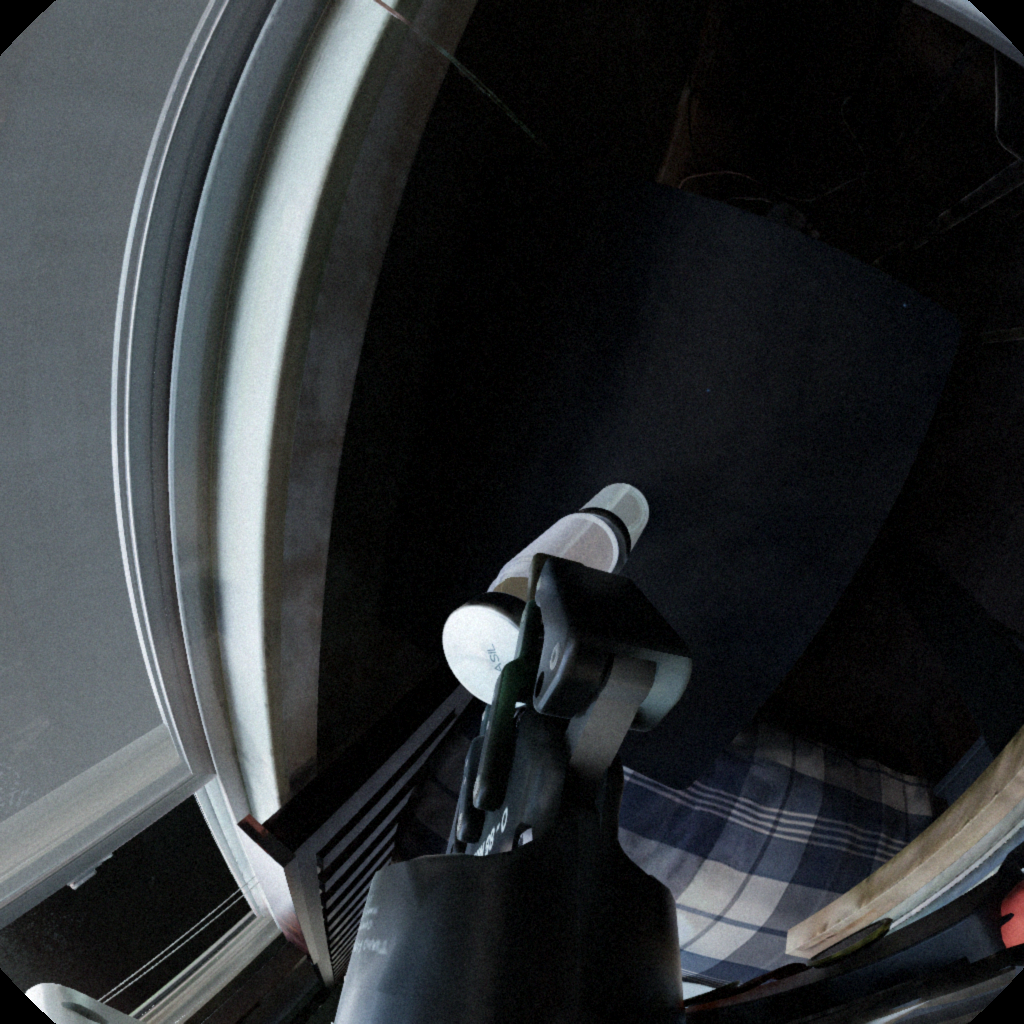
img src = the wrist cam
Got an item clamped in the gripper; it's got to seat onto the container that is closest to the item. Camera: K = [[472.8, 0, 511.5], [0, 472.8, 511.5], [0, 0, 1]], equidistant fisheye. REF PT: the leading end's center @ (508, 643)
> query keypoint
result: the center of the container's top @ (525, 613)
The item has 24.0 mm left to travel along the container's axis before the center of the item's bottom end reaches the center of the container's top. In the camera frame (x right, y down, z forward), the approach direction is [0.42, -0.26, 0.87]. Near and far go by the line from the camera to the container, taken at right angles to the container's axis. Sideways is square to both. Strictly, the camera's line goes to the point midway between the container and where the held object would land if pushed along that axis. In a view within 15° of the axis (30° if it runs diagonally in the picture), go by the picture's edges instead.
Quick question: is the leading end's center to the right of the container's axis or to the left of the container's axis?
right
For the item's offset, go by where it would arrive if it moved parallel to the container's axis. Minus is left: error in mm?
3.1 mm
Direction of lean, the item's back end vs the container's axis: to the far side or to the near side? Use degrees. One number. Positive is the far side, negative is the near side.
4
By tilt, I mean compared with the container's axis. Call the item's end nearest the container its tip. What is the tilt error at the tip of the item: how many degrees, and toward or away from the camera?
4° toward the camera
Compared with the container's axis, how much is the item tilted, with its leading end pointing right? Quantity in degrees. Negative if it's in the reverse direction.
5
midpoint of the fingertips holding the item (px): (541, 603)
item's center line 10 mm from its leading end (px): (494, 656)
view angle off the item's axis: 45°
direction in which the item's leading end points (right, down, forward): [0.52, -0.26, 0.82]
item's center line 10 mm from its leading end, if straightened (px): (496, 656)
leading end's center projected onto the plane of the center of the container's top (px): (532, 615)
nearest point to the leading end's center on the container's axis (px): (500, 640)
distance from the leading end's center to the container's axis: 3.5 mm
